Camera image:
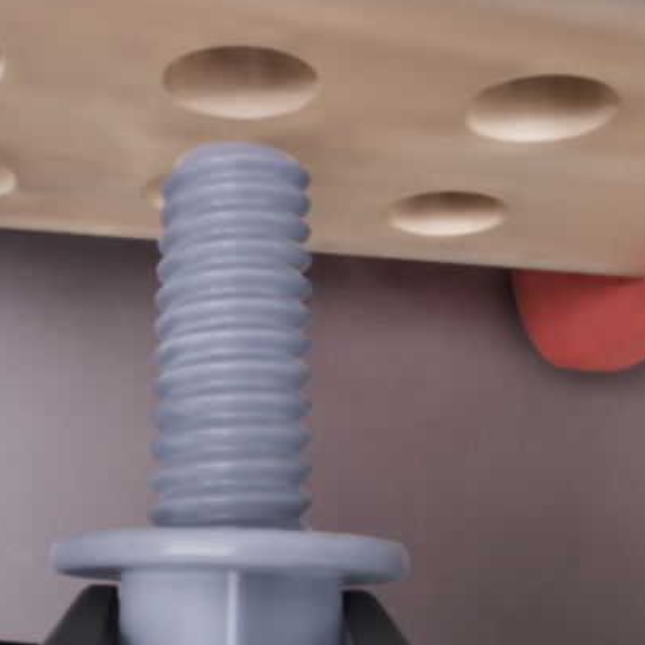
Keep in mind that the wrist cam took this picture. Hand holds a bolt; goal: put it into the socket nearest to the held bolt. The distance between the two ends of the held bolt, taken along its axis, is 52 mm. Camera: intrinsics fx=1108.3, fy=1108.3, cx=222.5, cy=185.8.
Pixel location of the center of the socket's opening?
(240, 83)

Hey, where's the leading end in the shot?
(240, 165)

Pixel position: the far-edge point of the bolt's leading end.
(239, 191)

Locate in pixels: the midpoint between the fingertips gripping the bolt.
(226, 637)

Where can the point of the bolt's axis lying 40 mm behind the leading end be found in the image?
(233, 560)

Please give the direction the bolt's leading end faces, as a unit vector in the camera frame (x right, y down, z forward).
[0.02, -0.92, 0.38]

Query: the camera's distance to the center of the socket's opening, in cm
12.4 cm

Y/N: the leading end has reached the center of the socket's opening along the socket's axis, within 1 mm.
no

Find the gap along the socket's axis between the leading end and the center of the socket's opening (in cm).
1.1 cm

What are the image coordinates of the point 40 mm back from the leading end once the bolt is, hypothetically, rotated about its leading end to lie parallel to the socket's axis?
(227, 560)

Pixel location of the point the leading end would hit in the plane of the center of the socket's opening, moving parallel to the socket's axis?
(243, 76)

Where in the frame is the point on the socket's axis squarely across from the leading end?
(237, 171)

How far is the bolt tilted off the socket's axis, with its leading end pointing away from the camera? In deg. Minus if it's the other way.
0

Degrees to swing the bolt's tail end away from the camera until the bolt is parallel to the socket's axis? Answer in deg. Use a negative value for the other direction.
0

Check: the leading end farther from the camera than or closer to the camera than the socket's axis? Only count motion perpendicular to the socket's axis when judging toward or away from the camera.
closer

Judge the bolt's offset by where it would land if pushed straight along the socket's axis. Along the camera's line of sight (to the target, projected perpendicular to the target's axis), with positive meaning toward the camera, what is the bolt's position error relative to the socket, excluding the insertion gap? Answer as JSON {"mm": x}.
{"mm": 2}

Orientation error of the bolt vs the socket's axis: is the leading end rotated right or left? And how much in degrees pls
left, 1°

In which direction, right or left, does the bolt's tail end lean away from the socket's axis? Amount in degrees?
right, 1°
